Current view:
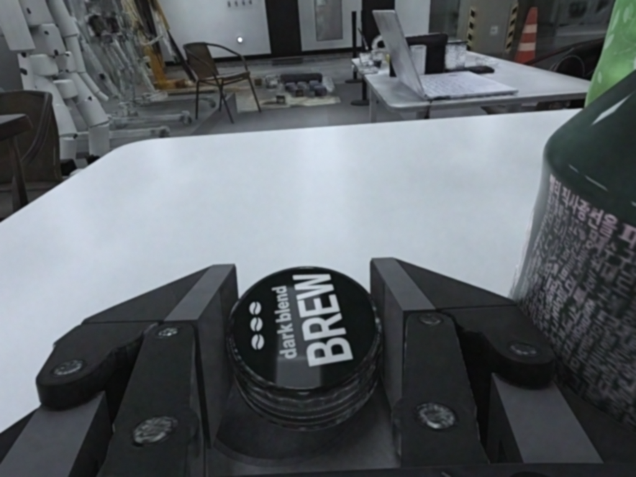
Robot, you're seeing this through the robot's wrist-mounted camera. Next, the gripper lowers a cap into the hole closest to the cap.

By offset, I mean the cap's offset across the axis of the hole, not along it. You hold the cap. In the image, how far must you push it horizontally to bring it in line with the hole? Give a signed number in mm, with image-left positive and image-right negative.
+7.3 mm
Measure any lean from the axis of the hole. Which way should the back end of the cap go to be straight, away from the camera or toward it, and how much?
Away from the camera, 13 degrees.
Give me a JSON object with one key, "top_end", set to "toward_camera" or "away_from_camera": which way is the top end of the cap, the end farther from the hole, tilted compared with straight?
{"top_end": "toward_camera"}
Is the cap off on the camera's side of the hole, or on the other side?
the camera's side
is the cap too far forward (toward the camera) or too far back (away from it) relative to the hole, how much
too far forward, 1.6 mm
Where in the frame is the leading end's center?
[307, 359]
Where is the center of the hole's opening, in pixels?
[283, 380]
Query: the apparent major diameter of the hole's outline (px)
164 px
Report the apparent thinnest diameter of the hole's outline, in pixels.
130 px
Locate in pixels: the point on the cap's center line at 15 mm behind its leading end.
[304, 326]
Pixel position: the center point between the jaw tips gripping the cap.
[305, 306]
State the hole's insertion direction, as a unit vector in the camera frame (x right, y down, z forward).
[0.07, 0.87, 0.49]
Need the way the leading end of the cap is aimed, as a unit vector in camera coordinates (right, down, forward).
[0.03, 0.74, 0.67]
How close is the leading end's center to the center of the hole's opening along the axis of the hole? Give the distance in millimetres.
8.2 mm
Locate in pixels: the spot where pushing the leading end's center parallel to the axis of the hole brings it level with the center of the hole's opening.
[309, 380]
